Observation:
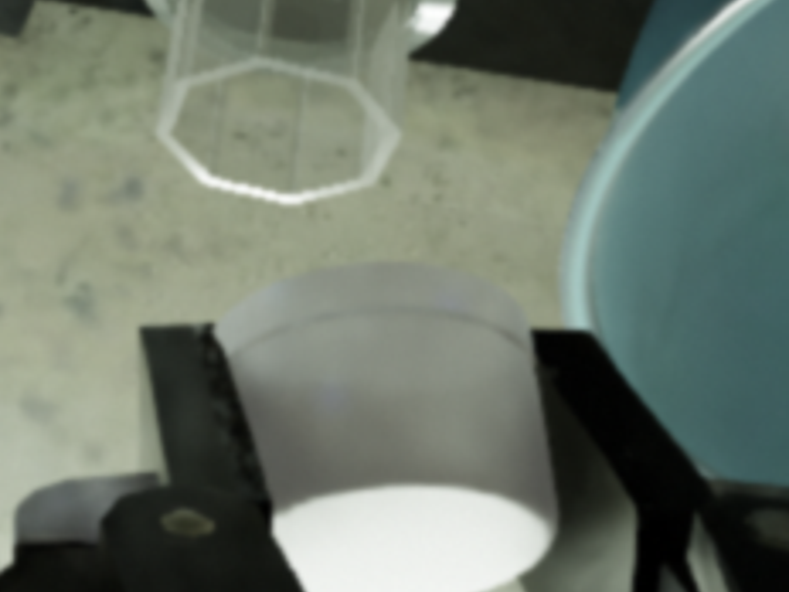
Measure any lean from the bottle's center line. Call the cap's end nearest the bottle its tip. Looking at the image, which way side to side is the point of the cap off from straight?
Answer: Left
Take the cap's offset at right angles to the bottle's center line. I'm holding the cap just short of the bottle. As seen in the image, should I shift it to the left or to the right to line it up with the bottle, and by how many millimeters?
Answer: To the left, 10.2 mm
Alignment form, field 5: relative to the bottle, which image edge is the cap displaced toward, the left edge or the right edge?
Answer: Right edge
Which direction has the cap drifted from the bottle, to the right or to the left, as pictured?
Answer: It has drifted to the right.
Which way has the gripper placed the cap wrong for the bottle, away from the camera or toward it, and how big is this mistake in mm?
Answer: Away from the camera, 3.3 mm.
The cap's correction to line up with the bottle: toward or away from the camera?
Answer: Toward
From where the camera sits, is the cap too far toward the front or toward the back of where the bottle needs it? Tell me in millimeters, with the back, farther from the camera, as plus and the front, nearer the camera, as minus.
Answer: +3.3 mm
